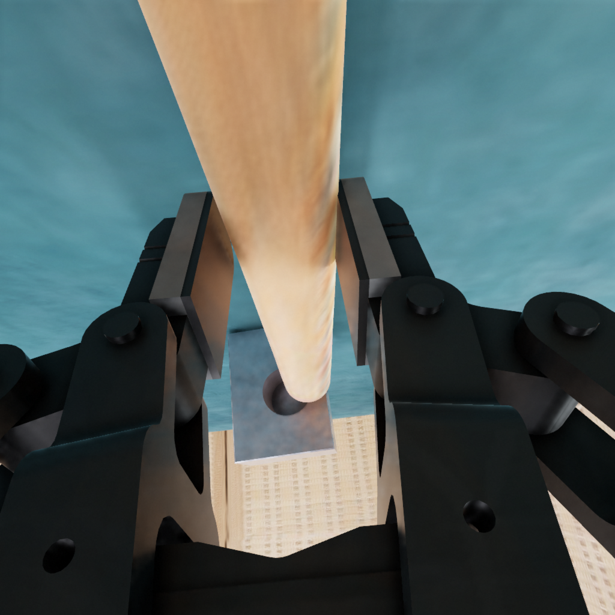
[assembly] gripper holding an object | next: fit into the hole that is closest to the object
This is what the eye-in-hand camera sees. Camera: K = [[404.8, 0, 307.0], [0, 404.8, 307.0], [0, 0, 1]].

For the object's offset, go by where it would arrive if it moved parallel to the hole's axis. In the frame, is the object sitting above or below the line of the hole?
Above
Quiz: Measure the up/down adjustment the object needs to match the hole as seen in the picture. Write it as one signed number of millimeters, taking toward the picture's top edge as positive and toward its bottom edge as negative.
-5.3 mm
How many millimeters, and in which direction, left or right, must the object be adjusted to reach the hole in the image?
12.0 mm, left
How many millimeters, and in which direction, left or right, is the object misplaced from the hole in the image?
12.0 mm, right
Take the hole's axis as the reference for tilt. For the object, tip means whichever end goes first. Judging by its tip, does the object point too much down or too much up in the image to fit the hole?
down
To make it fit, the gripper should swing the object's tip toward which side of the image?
Right
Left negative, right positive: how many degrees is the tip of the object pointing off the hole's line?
-3.6°
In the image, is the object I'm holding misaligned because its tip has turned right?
No
